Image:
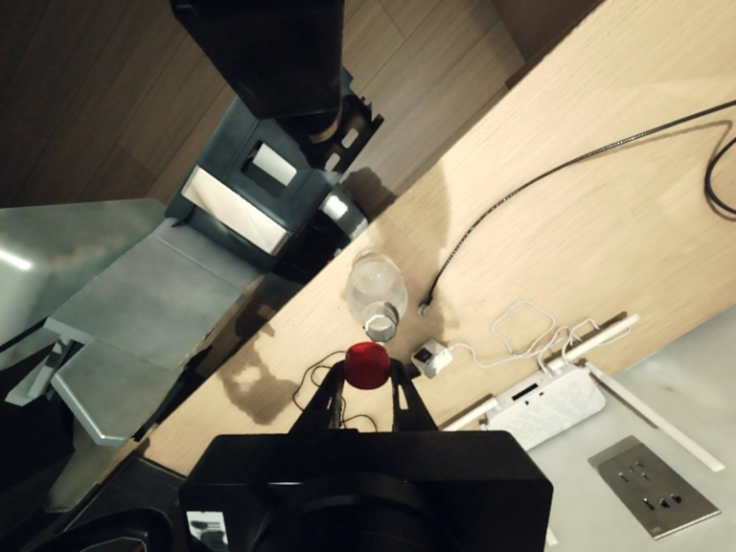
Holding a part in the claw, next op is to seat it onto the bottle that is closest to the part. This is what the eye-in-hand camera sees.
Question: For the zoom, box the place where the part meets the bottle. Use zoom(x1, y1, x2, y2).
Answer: zoom(310, 300, 410, 400)
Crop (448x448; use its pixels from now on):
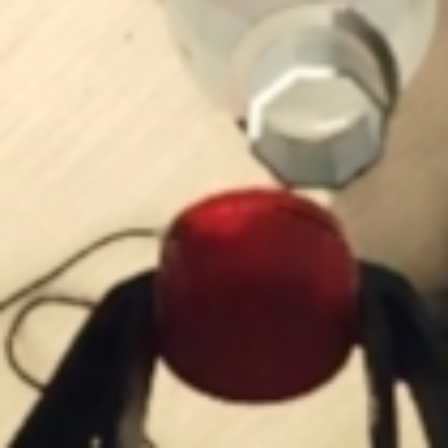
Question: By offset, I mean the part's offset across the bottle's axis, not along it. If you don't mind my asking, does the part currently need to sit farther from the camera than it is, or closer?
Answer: closer
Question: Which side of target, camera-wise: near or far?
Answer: Far.
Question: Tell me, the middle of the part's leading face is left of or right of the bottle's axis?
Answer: left
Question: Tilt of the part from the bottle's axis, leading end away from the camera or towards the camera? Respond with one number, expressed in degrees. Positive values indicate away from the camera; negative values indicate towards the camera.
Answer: -13
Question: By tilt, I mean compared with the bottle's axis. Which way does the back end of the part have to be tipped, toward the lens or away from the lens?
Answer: Toward the lens
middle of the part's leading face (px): [255, 254]
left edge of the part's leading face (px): [159, 259]
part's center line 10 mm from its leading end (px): [255, 310]
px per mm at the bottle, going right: 5.8
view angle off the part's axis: 51°
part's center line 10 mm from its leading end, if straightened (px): [256, 299]
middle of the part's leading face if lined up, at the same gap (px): [327, 197]
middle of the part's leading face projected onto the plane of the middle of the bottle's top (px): [254, 184]
